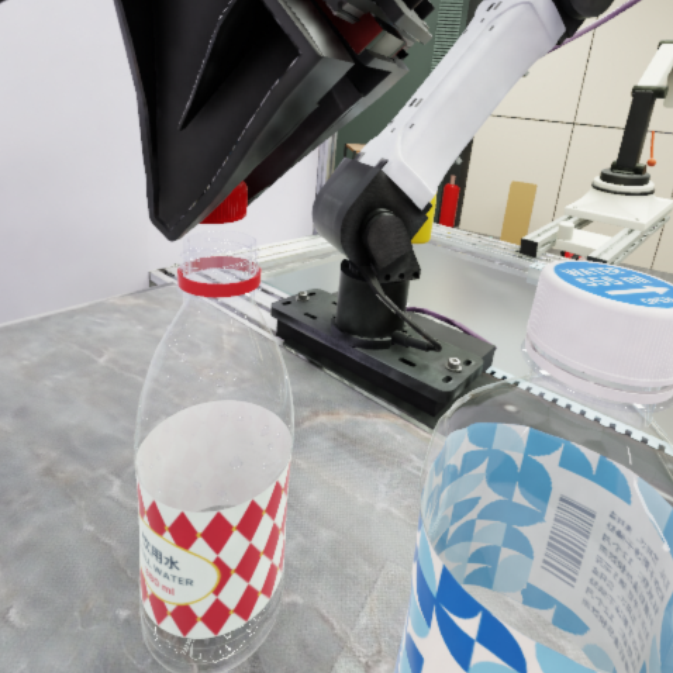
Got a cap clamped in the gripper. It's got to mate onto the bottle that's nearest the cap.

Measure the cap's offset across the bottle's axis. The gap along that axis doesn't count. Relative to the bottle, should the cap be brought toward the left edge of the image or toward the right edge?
It should be brought toward the right edge.
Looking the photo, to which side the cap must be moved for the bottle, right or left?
Right
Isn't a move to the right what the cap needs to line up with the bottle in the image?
Yes
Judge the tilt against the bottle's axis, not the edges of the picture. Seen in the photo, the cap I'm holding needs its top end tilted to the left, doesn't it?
Yes
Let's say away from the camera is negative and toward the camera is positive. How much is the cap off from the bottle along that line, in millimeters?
-6.8 mm
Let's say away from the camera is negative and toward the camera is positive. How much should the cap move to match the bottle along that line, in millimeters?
+6.8 mm
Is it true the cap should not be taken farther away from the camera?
Yes
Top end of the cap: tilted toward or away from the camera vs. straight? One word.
toward
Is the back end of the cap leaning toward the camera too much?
Yes
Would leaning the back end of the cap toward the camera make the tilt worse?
Yes
